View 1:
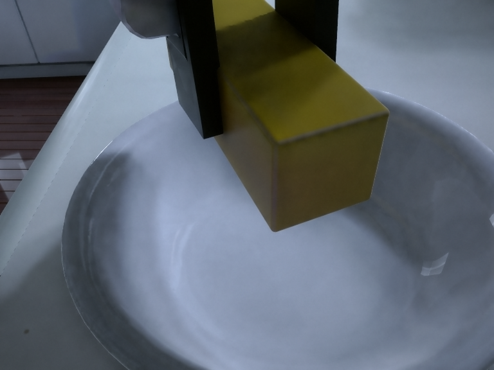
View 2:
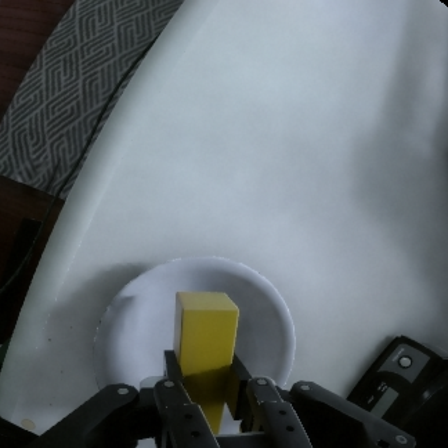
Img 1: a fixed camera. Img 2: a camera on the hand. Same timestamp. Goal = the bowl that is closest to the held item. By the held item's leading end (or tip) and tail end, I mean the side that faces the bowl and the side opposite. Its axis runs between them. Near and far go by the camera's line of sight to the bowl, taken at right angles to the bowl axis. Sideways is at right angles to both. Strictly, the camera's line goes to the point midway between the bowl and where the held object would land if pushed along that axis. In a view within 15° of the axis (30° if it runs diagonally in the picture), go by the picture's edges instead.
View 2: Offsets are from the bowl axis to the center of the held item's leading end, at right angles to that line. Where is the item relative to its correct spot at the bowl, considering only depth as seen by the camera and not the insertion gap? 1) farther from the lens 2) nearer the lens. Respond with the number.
2
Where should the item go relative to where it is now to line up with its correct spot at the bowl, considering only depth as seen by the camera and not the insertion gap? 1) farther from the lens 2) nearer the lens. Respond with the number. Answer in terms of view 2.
1
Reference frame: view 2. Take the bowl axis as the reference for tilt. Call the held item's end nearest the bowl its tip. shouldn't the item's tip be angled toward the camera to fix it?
no
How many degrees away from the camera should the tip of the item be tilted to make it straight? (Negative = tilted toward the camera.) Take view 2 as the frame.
3°
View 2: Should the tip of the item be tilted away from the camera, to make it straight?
Yes
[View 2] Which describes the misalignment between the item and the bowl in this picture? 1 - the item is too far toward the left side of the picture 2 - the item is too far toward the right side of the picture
1
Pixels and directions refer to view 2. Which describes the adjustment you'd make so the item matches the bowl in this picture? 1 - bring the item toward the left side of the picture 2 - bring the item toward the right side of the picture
2
